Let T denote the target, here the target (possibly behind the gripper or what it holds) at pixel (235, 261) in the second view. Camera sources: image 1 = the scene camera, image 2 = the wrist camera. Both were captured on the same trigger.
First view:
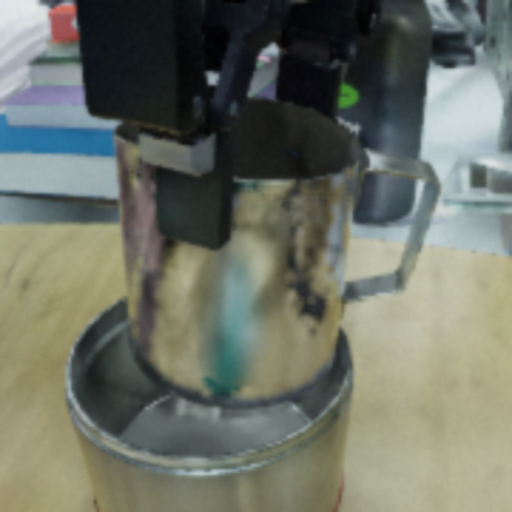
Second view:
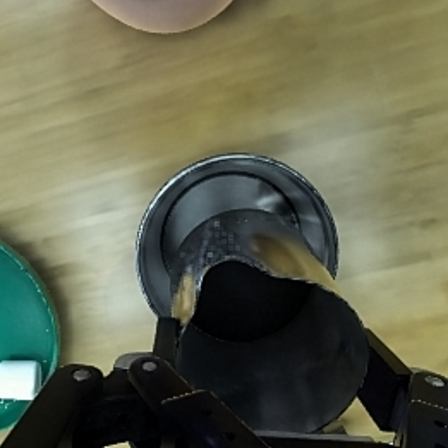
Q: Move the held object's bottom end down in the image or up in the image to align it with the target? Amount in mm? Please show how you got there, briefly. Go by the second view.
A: Leading end at (242, 280), target at (235, 261)
Gap along the axis ≈ 7.8 mm
Pushed straight in, it lands at (241, 277)
Its miss has a component of 16.0 px down in the image
Scale that way ≈ 1.74 px/mm
Offset = 16.0 / 1.74 = 9.2 mm
=> 9.2 mm up
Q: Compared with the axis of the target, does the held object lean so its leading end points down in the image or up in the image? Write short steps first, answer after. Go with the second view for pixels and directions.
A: Leading end at (242, 280)
50 mm back along its center line: (255, 322)
If it were straight, that would be at (252, 310)
The difference has a component of 12.2 px down in the image
At about 2.19 px/mm, that's 12.2 / 2.19 = 5.6 mm
Its tail end leans asin(5.6 / 50) = 6° that way, so its leading end points up in the image
=> Up
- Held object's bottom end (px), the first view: (231, 337)
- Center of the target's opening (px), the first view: (207, 353)
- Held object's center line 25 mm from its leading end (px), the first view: (237, 285)
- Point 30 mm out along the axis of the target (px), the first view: (202, 291)
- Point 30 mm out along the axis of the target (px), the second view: (239, 273)
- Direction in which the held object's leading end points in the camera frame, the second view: [0.02, -0.38, 0.92]
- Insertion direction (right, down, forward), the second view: [0.06, -0.27, 0.96]
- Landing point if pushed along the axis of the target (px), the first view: (232, 353)
